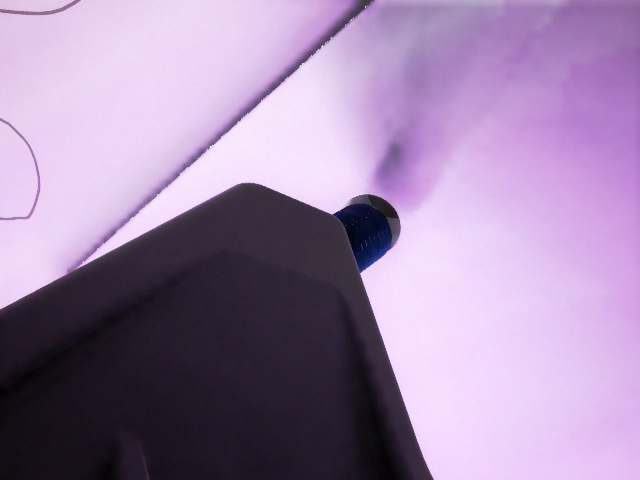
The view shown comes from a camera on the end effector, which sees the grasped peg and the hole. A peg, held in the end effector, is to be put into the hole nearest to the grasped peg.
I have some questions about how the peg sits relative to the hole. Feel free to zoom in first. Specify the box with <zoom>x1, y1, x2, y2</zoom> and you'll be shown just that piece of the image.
<zoom>300, 150, 470, 320</zoom>
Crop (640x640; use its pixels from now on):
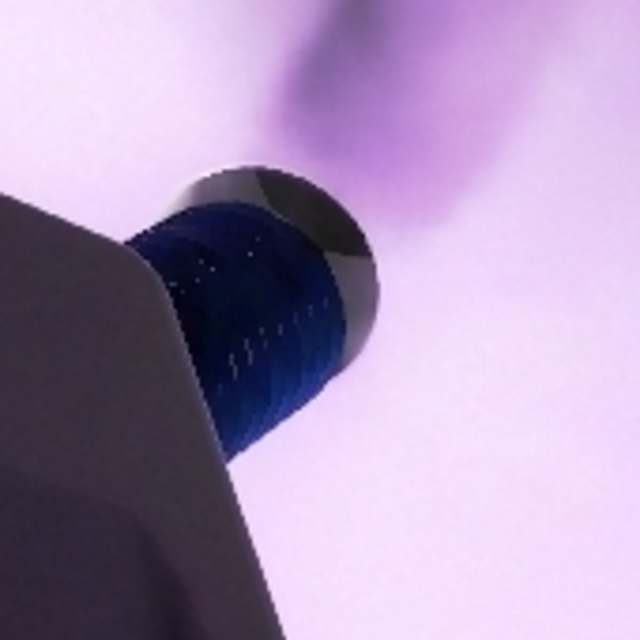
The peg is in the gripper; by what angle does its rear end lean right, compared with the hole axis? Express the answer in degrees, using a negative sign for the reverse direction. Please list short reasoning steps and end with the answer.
Leading end at (240, 309)
10 mm back along its center line: (111, 392)
If it were straight, that would be at (145, 433)
The difference has a component of 36.5 px left
At about 30.55 px/mm, that's 36.5 / 30.55 = 1.2 mm
Its rear end leans asin(1.2 / 10) = 7° that way, so its leading end points right
Final answer: -7
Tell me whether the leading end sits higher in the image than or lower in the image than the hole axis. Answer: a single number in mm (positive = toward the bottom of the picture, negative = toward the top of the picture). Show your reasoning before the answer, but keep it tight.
Leading end at (240, 309), hole at (259, 282)
Gap along the axis ≈ 7.1 mm
Pushed straight in, it lands at (297, 235)
Its miss has a component of 52.4 px toward the top of the picture
Scale that way ≈ 24.9 px/mm
Offset = 52.4 / 24.9 = 2.1 mm
Final answer: -2.1
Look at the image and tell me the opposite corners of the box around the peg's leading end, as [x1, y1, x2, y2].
[136, 198, 347, 419]
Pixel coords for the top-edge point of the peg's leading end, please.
(248, 198)
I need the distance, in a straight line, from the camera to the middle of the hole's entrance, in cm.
10.1 cm
